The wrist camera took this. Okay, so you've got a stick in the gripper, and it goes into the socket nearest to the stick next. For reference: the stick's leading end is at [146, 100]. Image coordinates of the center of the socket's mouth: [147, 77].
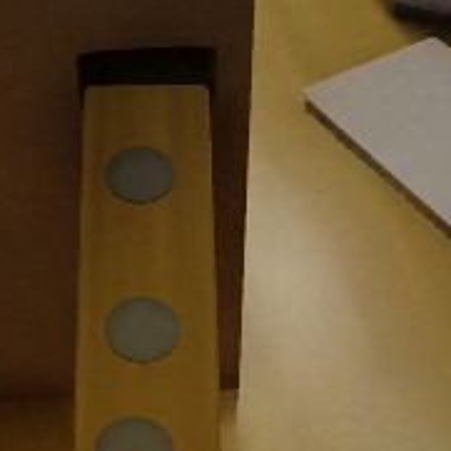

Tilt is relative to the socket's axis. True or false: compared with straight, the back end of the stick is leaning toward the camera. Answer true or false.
false
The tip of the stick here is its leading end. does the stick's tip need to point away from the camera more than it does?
yes
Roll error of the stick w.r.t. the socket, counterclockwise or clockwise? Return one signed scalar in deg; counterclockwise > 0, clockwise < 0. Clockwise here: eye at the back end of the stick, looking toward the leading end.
-1
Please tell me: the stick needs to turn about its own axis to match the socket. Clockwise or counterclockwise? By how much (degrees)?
counterclockwise, 1 degree
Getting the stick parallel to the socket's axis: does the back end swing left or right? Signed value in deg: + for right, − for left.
4
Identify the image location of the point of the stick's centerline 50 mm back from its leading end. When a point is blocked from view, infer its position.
[146, 400]
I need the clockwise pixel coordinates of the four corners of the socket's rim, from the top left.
[75, 52], [217, 43], [216, 102], [79, 110]
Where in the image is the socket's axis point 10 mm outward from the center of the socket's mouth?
[150, 120]
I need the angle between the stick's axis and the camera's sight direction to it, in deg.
49 degrees
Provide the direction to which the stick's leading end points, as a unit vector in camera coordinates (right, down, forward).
[0.04, -0.81, 0.58]
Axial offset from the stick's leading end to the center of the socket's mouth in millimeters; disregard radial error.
5.9 mm
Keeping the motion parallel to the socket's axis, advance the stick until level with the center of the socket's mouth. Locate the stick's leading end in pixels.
[144, 75]
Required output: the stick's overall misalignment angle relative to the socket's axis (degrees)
11 degrees
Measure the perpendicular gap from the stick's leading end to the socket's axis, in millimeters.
0.6 mm
